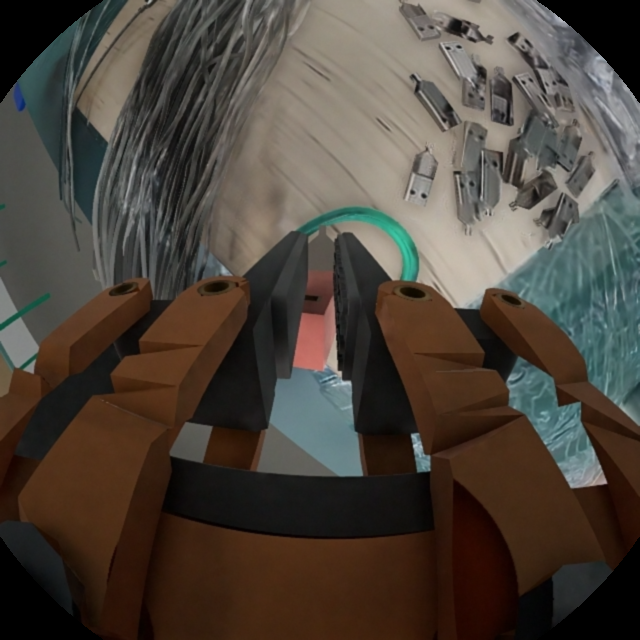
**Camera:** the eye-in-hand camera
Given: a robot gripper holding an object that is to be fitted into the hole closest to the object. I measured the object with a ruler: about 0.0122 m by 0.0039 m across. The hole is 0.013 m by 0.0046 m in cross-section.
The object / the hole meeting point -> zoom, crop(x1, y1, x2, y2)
crop(260, 220, 380, 340)
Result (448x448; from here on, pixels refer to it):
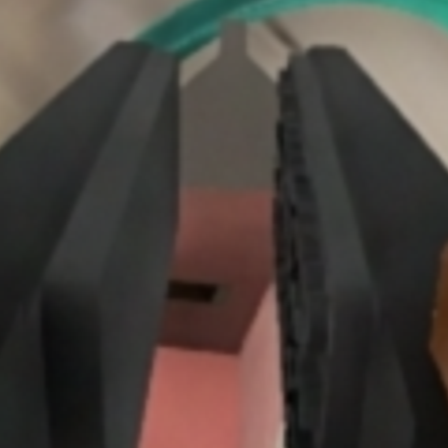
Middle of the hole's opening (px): x=159, y=288
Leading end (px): x=225, y=189
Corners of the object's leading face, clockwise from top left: x=166, y=188, x=175, y=187, x=283, y=191, x=278, y=192
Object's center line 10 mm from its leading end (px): x=228, y=98
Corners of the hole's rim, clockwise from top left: x=111, y=275, x=220, y=285, x=210, y=302, x=98, y=291
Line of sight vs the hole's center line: 65°
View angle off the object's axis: 88°
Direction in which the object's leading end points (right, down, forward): [-0.03, 0.98, 0.21]
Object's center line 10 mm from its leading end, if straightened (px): x=226, y=100
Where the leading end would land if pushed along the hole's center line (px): x=224, y=285
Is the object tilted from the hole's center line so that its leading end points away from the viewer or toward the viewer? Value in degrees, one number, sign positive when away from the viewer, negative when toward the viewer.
-17
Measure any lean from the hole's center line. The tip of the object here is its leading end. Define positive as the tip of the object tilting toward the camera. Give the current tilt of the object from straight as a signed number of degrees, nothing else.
17
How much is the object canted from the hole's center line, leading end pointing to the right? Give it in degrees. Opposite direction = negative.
-2
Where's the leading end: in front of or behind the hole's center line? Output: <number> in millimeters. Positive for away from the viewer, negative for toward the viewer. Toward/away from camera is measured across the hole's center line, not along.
1
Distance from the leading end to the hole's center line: 7 mm
